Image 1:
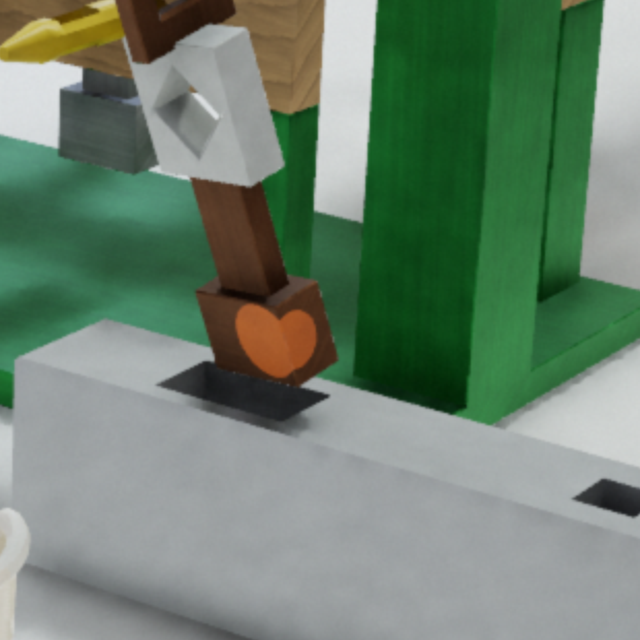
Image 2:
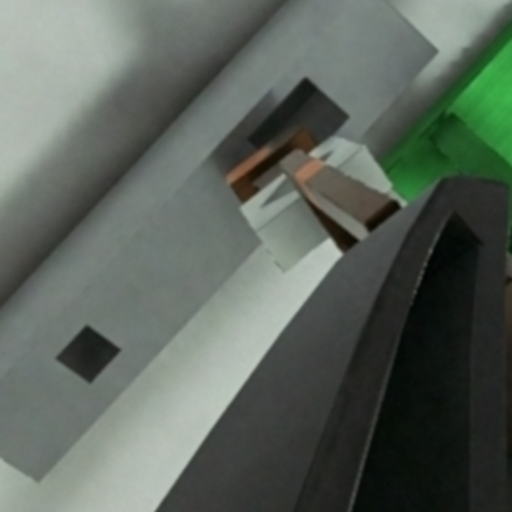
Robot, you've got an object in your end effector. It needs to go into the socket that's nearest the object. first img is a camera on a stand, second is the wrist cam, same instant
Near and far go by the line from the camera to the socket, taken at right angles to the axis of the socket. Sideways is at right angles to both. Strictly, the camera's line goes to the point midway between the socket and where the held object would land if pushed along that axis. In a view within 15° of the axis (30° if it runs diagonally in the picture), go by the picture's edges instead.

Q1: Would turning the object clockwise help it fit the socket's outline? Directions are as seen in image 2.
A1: No.

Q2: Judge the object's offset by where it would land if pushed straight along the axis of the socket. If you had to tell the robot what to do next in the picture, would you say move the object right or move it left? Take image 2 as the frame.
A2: I'd say move it right.

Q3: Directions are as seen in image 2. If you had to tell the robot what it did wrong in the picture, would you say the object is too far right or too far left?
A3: I'd say it's too far left.

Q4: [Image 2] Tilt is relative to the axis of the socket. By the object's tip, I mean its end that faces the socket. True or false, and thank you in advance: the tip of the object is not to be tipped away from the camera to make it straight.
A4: True

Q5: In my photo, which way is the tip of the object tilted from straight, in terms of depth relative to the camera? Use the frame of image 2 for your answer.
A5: Away from the camera

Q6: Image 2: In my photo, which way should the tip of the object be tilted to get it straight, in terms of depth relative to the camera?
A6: Toward the camera

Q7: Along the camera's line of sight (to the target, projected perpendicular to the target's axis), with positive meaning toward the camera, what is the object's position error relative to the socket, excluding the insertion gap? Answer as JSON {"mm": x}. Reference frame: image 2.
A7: {"mm": -2}

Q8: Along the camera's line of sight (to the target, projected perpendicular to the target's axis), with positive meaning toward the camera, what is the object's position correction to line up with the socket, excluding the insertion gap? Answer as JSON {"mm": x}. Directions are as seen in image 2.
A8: {"mm": 2}

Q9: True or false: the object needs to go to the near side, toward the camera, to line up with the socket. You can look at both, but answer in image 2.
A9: True
